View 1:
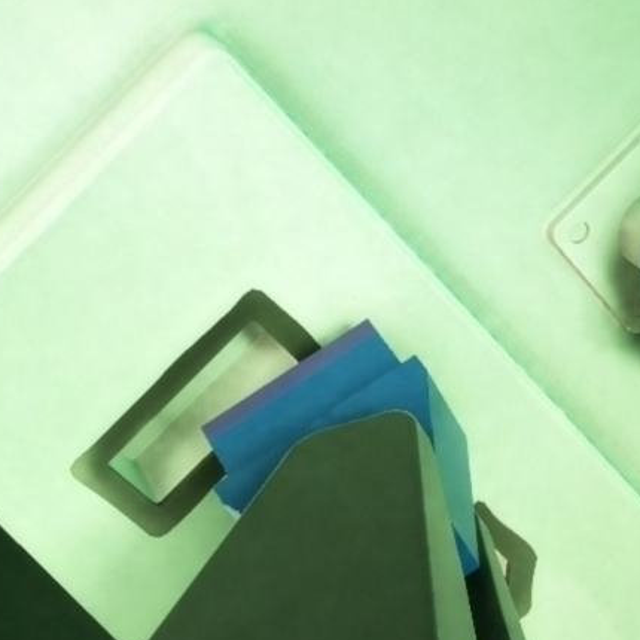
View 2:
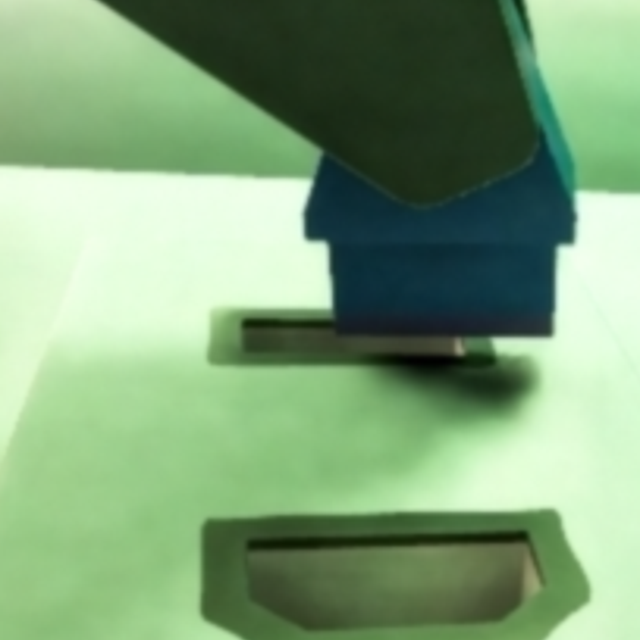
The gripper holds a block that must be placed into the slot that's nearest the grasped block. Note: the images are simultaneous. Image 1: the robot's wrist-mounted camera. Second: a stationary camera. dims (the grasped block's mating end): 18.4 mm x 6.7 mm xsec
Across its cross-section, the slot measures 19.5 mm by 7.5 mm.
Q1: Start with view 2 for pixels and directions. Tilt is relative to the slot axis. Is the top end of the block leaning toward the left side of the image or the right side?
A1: Left side
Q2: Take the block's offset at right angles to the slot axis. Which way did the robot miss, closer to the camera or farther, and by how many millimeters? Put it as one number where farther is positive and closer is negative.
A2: -3 mm
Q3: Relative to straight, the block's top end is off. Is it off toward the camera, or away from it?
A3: toward
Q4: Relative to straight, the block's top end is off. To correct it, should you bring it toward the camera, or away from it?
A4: away
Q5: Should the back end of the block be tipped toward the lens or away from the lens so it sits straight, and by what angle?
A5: Away from the lens, 10°
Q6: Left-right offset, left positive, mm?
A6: -8 mm
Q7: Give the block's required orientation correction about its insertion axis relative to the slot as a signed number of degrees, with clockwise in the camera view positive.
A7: -10°
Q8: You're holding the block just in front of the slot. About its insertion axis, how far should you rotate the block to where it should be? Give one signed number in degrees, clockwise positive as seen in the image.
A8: -10°
